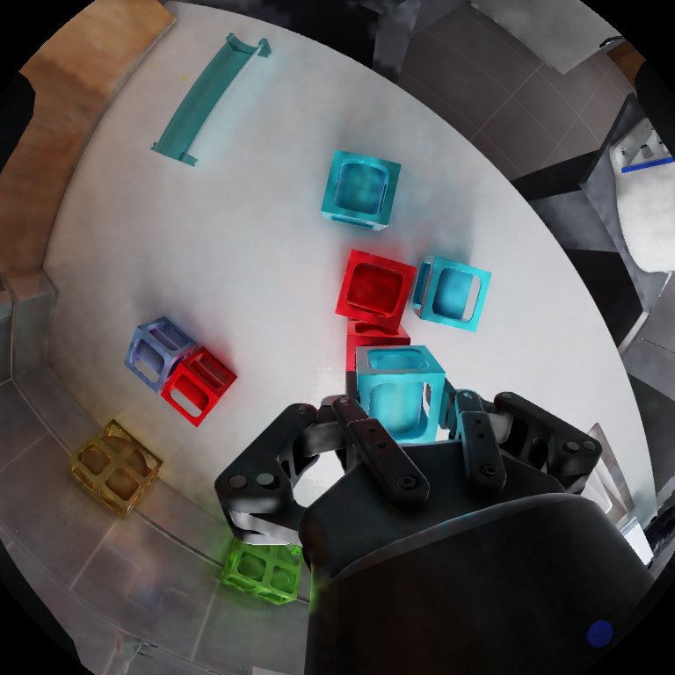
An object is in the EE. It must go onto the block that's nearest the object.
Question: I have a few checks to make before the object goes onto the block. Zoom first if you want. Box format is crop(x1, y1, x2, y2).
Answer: crop(300, 280, 450, 430)
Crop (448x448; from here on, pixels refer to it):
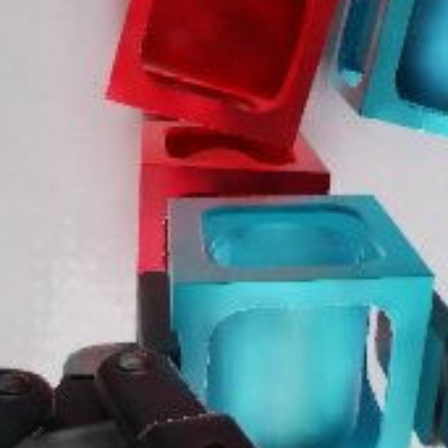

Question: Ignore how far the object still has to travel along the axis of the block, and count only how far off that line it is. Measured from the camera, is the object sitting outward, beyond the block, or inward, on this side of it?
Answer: Outward

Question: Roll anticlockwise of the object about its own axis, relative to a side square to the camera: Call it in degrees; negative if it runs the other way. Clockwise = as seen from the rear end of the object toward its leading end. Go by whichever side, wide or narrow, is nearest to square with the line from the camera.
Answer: -21

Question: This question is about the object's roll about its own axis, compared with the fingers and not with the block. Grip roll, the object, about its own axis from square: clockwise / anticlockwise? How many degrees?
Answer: 0°

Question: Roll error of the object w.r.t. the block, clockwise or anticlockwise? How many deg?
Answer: Anticlockwise, 2°

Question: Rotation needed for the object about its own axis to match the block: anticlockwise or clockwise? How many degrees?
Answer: Clockwise, 2°

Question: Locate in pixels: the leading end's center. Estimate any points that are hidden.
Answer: [268, 292]

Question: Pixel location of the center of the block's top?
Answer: [231, 259]

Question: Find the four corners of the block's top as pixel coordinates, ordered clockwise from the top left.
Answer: [139, 164], [332, 170], [313, 344], [134, 341]

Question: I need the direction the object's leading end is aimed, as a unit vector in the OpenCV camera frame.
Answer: [0.01, -0.28, 0.96]

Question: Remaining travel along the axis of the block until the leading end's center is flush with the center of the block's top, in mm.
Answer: 16.9 mm

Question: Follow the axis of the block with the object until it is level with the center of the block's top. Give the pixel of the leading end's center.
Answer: [259, 263]

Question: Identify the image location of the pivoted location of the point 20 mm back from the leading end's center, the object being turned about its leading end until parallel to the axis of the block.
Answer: [281, 333]

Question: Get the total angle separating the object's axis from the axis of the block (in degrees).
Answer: 2°
